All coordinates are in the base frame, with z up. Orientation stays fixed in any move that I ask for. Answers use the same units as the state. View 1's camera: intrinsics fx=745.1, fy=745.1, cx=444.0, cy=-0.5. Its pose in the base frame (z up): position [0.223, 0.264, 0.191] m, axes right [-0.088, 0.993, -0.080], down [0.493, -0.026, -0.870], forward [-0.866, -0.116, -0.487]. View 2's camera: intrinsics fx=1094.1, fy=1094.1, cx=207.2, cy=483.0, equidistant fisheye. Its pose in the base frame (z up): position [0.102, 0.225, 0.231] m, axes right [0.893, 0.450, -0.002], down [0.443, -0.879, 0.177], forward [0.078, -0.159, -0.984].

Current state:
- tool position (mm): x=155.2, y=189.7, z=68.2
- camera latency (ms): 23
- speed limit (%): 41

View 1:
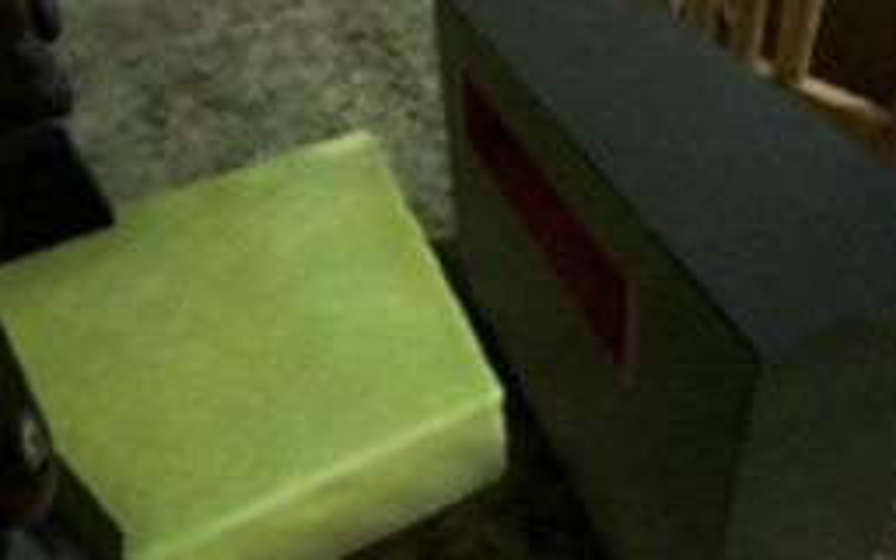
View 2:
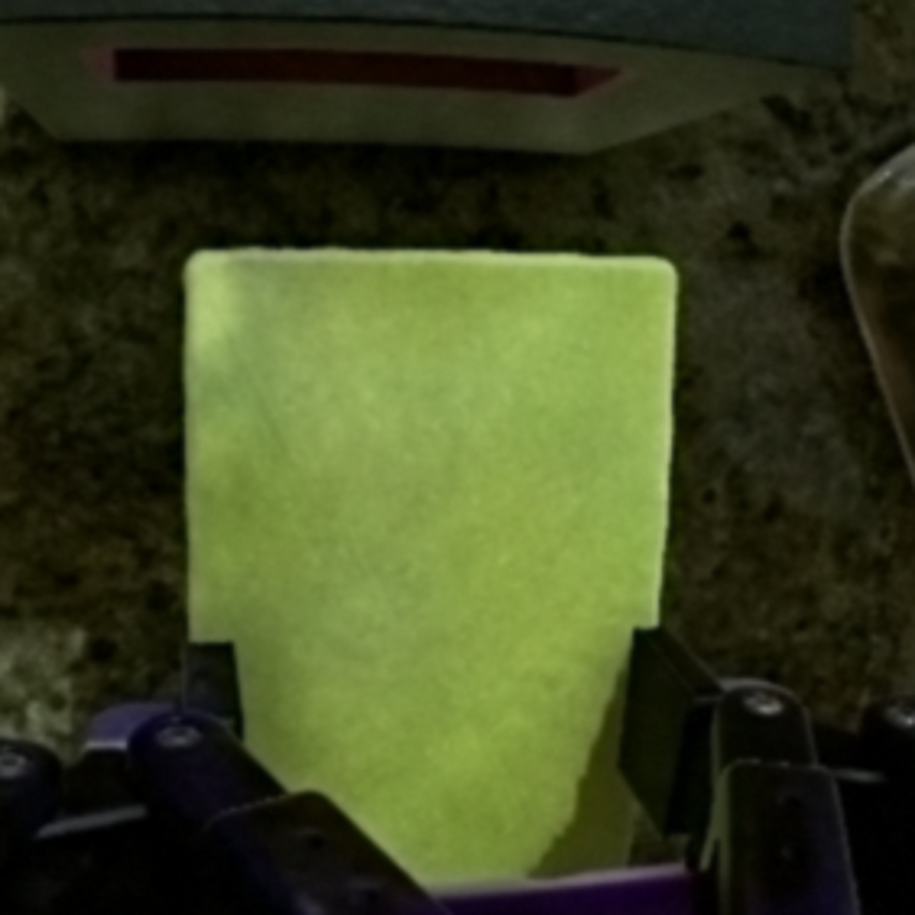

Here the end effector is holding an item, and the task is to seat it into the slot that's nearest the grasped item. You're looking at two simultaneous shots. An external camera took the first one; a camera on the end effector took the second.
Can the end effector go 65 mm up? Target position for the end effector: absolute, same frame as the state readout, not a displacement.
x=155.2, y=189.7, z=133.2
